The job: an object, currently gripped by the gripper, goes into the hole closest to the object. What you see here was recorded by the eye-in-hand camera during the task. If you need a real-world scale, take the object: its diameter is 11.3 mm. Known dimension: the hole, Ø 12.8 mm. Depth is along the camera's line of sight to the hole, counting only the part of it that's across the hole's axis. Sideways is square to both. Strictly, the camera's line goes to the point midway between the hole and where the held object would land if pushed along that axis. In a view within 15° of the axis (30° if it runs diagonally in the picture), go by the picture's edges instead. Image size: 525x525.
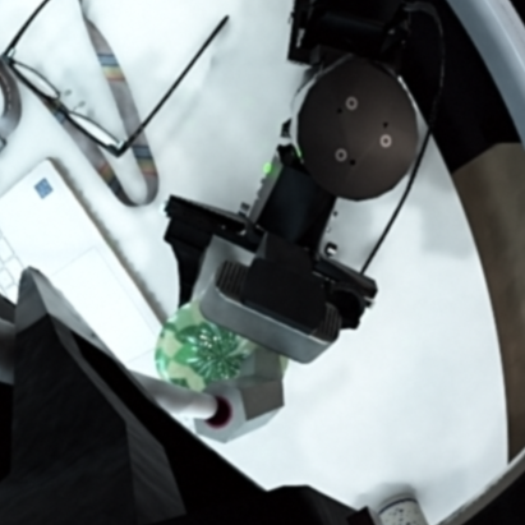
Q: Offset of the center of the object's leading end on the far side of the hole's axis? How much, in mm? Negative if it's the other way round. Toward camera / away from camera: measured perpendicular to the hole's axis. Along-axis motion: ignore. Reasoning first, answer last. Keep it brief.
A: Leading end at (205, 406), hole at (217, 412)
Gap along the axis ≈ 3.9 mm
Pushed straight in, it lands at (209, 405)
Its miss has a component of 6.4 px farther from the camera
Scale that way ≈ 1.92 px/mm
Offset = 6.4 / 1.92 = 3.3 mm
Final answer: +3.3

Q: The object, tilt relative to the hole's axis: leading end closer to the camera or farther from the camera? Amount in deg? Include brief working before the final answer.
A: Leading end at (205, 406)
50 mm back along its center line: (167, 398)
If it were straight, that would be at (141, 419)
The difference has a component of 26.7 px closer to the camera
At about 2.29 px/mm, that's 26.7 / 2.29 = 11.7 mm
Its tail end leans asin(11.7 / 50) = 14° that way, so its leading end points farther from the camera
Final answer: 14° farther

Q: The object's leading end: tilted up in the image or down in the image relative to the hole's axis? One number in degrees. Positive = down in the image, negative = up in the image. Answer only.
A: +6
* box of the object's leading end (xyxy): [194, 394, 217, 418]
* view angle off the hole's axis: 27°
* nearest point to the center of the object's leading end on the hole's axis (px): (213, 413)
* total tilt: 15°
